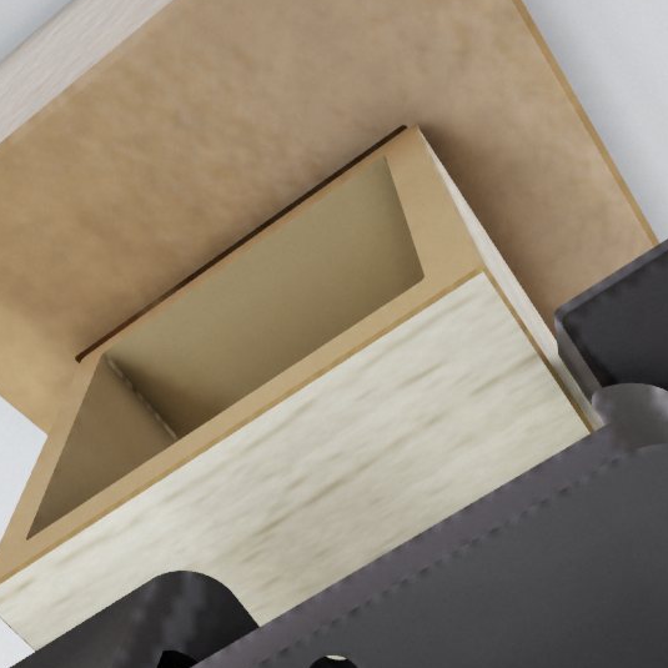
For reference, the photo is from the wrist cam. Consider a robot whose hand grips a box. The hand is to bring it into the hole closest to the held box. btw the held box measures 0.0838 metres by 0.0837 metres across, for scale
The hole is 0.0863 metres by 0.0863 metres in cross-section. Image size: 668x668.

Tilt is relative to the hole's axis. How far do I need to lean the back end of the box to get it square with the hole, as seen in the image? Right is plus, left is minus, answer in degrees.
2°

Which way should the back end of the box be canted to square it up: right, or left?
It should be canted right.

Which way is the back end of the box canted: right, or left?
It's canted left.

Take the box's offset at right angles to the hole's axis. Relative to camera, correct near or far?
Far

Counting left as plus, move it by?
1 mm

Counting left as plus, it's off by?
-1 mm

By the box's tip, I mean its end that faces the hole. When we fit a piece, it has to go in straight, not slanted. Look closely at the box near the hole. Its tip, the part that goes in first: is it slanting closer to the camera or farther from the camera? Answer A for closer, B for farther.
B

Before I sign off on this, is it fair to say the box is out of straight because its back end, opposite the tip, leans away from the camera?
No
